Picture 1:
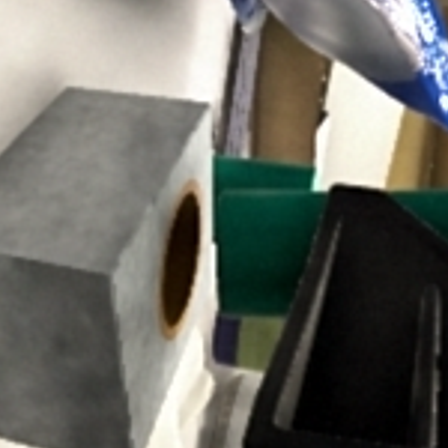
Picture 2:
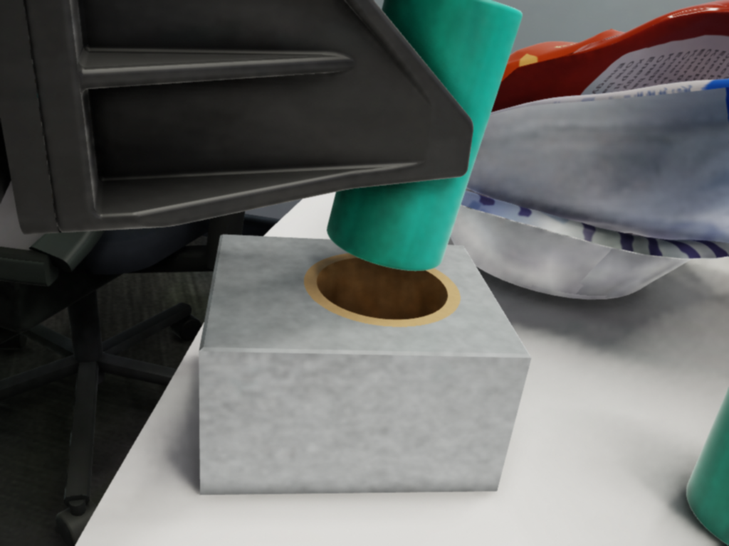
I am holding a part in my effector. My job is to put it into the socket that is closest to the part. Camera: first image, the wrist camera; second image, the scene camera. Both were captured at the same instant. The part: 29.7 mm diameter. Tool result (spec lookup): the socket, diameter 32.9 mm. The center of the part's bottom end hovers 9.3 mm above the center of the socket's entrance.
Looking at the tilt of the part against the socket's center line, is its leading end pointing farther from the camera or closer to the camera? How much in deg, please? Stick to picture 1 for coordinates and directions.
5° closer
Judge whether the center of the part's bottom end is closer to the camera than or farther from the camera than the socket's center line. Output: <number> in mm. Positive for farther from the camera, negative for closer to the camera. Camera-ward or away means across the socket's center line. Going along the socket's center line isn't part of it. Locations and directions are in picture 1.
-2.4
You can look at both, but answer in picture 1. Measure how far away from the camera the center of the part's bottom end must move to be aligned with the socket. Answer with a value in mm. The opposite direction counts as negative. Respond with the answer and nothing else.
+2.4
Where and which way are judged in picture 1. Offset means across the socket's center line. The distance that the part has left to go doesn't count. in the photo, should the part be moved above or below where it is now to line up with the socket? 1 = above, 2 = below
2
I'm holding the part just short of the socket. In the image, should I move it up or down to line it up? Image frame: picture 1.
down
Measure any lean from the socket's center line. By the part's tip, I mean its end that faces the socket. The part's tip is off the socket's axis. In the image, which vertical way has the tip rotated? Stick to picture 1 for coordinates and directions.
Down
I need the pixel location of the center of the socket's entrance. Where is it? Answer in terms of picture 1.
(182, 260)
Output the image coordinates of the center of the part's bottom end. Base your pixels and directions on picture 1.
(221, 254)
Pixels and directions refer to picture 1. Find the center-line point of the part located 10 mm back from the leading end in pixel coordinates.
(264, 254)
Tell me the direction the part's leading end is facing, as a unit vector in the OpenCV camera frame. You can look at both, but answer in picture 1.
[-1.00, 0.01, 0.07]
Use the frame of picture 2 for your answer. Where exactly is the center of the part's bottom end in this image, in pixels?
(383, 246)
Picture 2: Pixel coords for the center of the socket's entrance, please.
(382, 285)
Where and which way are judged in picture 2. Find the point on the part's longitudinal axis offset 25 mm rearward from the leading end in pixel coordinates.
(411, 149)
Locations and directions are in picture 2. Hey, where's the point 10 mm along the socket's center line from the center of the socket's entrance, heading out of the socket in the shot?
(387, 249)
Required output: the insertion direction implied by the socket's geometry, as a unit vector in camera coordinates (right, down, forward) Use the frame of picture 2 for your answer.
[-0.10, 0.89, 0.44]
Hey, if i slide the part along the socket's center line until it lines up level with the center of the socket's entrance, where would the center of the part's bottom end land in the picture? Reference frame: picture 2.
(379, 279)
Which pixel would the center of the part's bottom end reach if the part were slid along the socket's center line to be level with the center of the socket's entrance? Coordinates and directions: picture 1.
(182, 248)
